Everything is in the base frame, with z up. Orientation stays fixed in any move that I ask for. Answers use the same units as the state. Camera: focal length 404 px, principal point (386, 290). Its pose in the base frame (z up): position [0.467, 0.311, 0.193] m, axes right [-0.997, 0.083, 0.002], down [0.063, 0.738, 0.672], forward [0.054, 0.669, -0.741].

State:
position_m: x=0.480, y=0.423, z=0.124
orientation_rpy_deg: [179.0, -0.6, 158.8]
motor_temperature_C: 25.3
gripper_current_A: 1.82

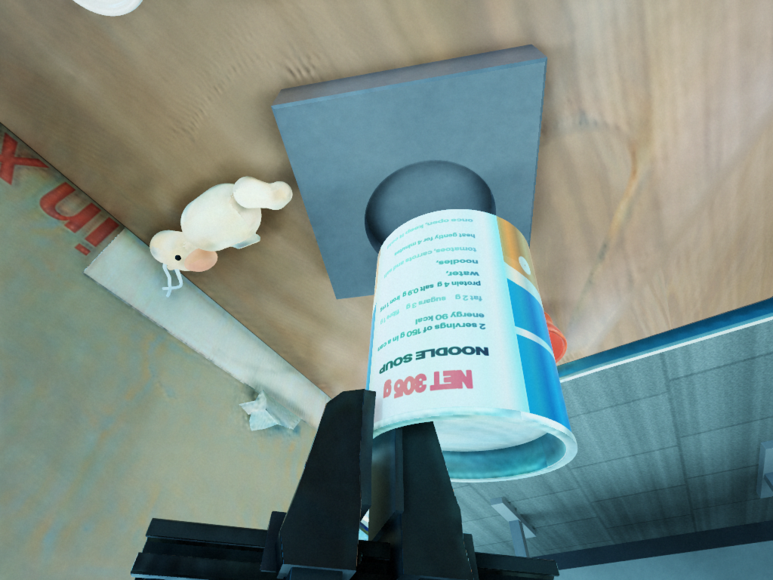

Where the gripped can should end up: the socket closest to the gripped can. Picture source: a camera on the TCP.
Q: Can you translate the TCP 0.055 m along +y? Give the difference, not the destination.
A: x=0.000, y=0.055, z=0.000

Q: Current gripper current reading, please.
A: 1.82 A
